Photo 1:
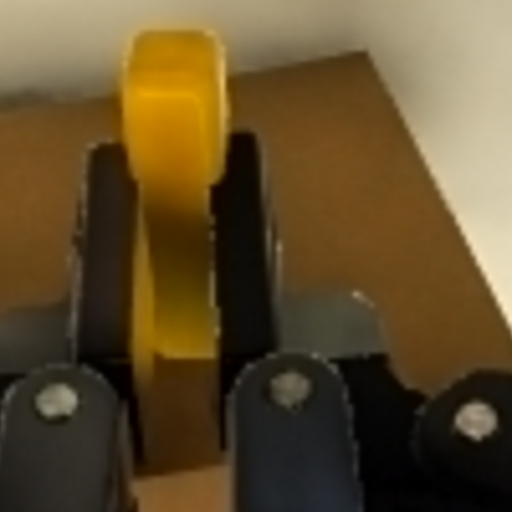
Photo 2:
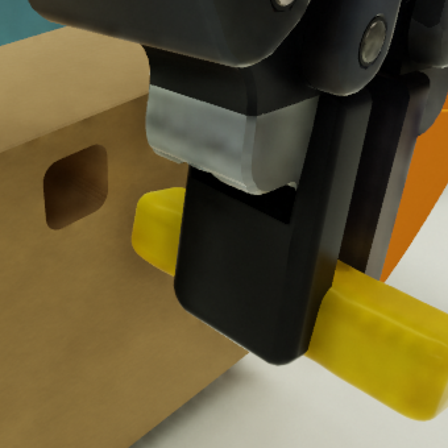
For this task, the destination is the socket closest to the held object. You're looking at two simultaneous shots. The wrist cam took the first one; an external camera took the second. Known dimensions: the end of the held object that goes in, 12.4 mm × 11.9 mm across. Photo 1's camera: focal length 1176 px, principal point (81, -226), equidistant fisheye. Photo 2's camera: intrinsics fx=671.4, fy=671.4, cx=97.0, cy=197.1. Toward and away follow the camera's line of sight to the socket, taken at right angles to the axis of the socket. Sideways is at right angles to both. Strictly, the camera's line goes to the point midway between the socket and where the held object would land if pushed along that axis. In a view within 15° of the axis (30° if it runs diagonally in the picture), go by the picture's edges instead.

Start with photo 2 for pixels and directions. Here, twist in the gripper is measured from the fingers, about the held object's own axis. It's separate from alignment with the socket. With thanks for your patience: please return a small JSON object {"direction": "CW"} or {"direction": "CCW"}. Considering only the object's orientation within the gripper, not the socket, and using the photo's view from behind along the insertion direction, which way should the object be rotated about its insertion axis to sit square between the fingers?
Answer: {"direction": "CCW"}
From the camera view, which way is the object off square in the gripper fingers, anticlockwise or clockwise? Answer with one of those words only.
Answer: clockwise
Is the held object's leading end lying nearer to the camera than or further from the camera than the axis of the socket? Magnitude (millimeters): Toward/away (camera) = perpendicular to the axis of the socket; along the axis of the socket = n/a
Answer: further, 8.8 mm
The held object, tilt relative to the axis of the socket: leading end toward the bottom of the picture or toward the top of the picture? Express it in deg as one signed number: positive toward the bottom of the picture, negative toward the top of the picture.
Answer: 1.4
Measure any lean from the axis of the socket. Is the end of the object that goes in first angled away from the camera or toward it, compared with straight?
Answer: away
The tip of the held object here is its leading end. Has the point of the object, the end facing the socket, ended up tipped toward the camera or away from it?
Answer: Away from it
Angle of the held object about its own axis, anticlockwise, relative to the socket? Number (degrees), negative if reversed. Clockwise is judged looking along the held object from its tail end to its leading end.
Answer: -14.4
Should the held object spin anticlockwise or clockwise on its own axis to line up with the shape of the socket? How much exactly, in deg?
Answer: anticlockwise, 14.4°
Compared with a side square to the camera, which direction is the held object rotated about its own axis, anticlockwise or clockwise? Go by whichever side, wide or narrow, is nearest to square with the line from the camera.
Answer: anticlockwise
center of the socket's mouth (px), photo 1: (256, 391)
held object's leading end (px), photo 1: (194, 335)
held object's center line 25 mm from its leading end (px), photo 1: (184, 218)
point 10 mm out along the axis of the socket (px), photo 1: (253, 349)
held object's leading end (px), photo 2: (151, 215)
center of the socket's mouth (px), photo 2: (77, 187)
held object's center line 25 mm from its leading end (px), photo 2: (268, 278)
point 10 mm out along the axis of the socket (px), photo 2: (115, 210)
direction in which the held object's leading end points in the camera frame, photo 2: [-0.64, -0.36, 0.68]
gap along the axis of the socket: 10.5 mm
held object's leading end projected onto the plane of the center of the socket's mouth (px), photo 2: (111, 192)
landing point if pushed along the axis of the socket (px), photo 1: (199, 379)
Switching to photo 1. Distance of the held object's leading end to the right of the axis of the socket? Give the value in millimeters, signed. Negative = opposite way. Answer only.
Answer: -8.4
